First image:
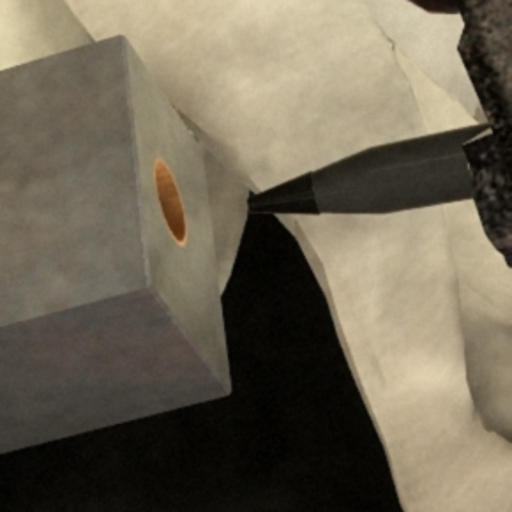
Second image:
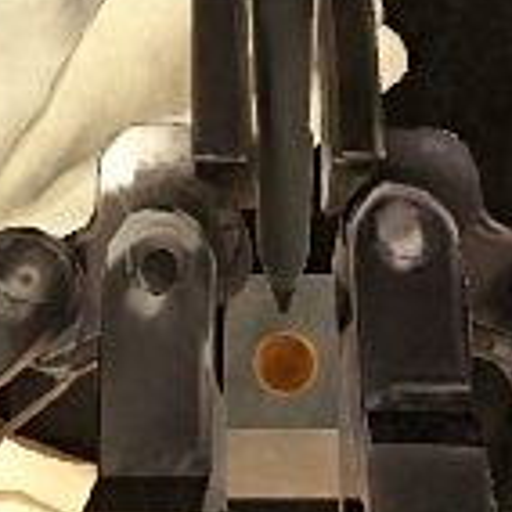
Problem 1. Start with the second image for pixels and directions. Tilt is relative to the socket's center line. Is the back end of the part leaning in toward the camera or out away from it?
away
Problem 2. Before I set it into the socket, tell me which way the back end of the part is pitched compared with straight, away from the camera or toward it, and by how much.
Away from the camera by 8°
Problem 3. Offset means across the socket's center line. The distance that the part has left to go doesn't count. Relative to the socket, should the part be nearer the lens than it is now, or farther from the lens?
Nearer
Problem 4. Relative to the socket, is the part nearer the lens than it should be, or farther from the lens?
Farther
